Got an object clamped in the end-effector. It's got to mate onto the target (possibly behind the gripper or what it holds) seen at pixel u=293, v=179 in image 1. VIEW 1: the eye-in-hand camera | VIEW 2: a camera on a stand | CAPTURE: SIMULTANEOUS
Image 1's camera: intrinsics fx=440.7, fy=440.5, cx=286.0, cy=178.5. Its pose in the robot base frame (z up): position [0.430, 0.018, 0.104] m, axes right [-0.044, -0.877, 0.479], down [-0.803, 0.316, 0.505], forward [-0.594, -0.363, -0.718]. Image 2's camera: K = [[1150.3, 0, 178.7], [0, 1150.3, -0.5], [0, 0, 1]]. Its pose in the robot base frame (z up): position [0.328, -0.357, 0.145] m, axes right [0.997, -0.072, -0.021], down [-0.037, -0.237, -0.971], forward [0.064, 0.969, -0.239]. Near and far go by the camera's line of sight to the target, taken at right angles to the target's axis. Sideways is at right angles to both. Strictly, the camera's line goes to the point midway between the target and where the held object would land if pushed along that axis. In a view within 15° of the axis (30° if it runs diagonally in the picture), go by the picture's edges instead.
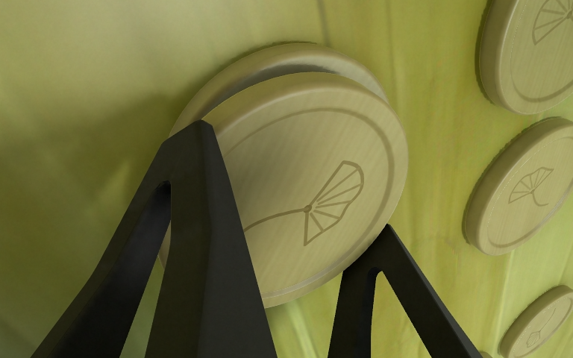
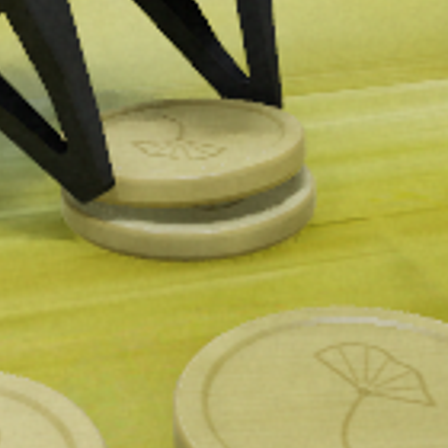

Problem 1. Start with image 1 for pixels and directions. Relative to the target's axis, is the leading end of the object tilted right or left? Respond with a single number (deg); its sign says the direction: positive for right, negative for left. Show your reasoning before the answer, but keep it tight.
Leading end at (283, 195)
10 mm back along its center line: (299, 216)
If it were straight, that would be at (300, 214)
The difference has a component of 1.9 px left
At about 3.6 px/mm, that's 1.9 / 3.6 = 0.5 mm
Its tail end leans asin(0.5 / 10) = 3° that way, so its leading end points right
=> 3

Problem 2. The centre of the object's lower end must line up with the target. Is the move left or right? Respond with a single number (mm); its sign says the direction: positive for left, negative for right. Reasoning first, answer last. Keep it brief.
Leading end at (283, 195), target at (293, 179)
Gap along the axis ≈ 3.1 mm
Pushed straight on, it lands at (278, 189)
Its miss has a component of 18.6 px left
Scale that way ≈ 3.33 px/mm
Offset = 18.6 / 3.33 = 5.6 mm
=> -5.6
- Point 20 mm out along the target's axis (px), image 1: (330, 216)
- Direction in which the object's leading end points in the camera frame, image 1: [-0.44, -0.55, 0.71]
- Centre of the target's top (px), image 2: (188, 178)
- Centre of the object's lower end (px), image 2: (180, 162)
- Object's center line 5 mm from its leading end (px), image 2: (179, 146)
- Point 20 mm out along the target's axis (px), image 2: (186, 115)
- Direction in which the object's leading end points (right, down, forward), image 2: [0.06, 0.98, 0.20]
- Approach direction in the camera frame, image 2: [0.02, 0.97, 0.24]
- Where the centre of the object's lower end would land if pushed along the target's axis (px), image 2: (180, 171)
